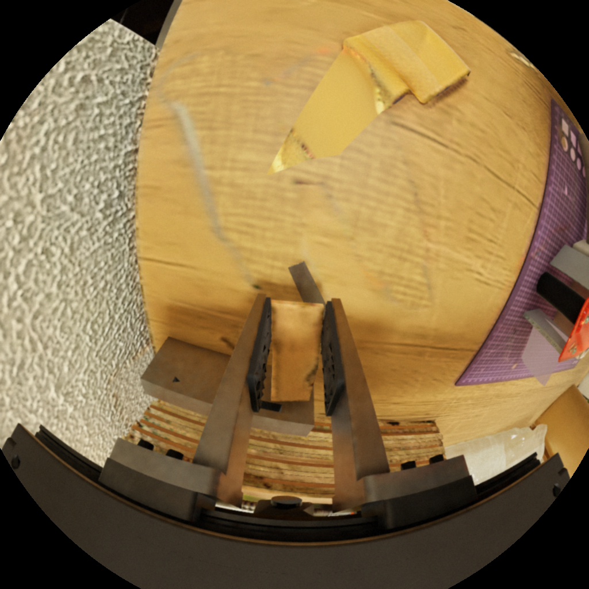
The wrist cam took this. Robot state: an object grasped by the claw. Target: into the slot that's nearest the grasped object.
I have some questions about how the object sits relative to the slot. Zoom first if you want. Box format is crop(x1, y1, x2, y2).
crop(230, 260, 400, 430)
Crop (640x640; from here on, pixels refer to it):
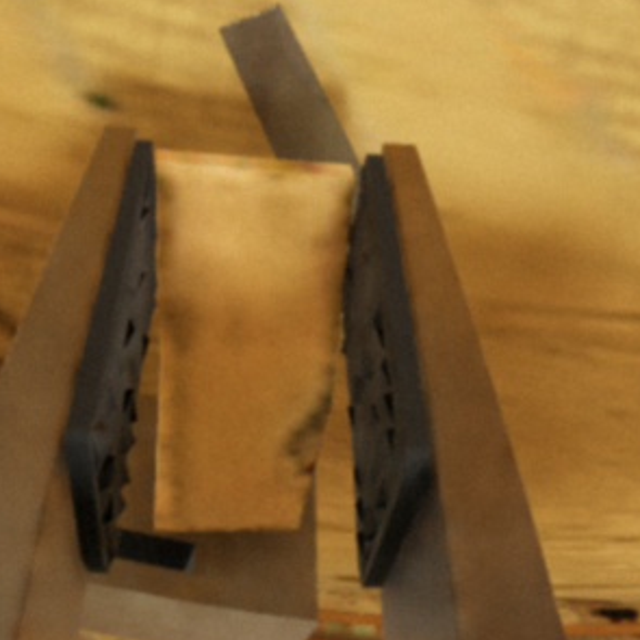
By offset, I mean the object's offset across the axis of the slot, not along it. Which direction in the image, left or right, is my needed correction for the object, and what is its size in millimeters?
Left, 16.8 mm
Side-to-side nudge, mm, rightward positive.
-16.8 mm
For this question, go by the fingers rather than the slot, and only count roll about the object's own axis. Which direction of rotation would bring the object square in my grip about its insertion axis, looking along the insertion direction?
Clockwise
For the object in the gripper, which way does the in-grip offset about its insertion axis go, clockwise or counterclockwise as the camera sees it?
counterclockwise
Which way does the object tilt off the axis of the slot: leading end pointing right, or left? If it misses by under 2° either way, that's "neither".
Right
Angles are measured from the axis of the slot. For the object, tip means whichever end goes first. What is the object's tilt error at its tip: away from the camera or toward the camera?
The tip is off by 3° away from the camera.
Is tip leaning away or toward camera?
away
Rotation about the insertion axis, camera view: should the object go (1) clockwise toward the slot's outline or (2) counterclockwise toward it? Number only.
1
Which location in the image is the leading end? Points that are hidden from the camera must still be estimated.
(226, 526)
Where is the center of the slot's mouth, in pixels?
(117, 542)
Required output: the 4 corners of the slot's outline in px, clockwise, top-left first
(43, 510), (195, 543), (193, 572), (36, 538)
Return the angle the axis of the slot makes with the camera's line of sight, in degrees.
33
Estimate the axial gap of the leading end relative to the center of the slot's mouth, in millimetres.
12.4
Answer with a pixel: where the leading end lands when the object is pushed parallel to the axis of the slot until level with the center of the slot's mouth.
(209, 561)
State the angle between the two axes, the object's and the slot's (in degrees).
11
